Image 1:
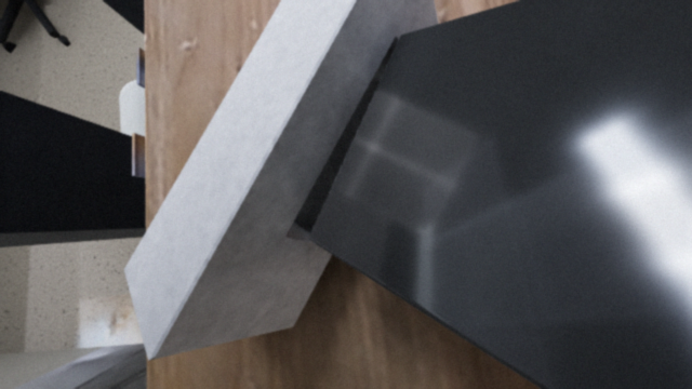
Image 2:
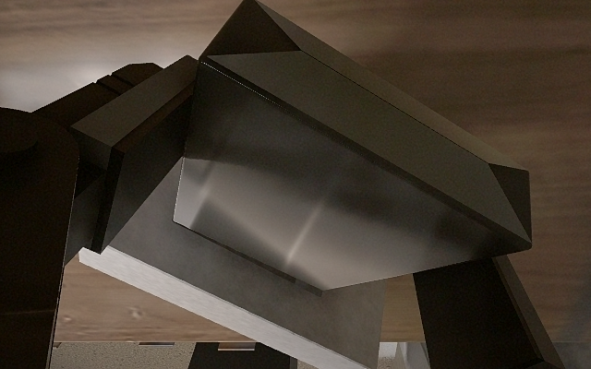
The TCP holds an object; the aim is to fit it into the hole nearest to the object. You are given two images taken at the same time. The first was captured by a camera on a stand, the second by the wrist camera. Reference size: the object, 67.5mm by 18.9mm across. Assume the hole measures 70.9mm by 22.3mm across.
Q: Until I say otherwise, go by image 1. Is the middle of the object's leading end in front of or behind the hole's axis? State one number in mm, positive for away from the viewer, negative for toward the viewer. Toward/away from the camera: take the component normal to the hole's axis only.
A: -1
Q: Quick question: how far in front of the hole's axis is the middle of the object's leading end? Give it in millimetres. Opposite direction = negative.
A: 1
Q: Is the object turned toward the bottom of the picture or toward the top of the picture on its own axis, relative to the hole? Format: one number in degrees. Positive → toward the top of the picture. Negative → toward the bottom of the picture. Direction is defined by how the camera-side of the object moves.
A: -1
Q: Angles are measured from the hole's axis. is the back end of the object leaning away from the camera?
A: no
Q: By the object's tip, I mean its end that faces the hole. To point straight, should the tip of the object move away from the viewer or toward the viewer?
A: toward
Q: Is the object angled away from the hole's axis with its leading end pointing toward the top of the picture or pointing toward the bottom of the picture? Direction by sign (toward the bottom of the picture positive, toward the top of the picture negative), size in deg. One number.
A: 7
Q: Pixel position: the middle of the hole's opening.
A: (358,150)
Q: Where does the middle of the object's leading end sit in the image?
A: (370,146)
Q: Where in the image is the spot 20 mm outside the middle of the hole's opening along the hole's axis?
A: (410,167)
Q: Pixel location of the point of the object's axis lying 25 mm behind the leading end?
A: (447,155)
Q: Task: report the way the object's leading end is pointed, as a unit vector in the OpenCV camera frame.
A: [-0.69, -0.23, 0.69]
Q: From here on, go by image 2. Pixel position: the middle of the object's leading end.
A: (259,237)
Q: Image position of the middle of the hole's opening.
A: (260,238)
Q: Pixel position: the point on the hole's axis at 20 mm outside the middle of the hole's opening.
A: (281,222)
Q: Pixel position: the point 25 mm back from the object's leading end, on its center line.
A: (279,220)
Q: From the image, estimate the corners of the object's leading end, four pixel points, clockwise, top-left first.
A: (195,181), (335,251), (323,291), (171,221)
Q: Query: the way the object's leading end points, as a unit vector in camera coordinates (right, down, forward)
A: [-0.37, 0.37, 0.85]
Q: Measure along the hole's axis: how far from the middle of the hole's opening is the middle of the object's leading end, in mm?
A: 5 mm
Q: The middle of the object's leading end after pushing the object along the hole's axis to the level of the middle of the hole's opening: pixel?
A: (255,240)
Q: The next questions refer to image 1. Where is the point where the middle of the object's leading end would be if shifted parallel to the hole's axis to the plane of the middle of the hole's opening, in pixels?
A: (358,143)
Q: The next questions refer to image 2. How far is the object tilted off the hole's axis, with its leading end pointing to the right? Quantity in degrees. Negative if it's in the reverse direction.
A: 7
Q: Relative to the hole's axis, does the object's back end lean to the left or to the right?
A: left
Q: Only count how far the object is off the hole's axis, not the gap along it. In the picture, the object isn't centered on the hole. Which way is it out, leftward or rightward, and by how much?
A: Leftward, 2 mm
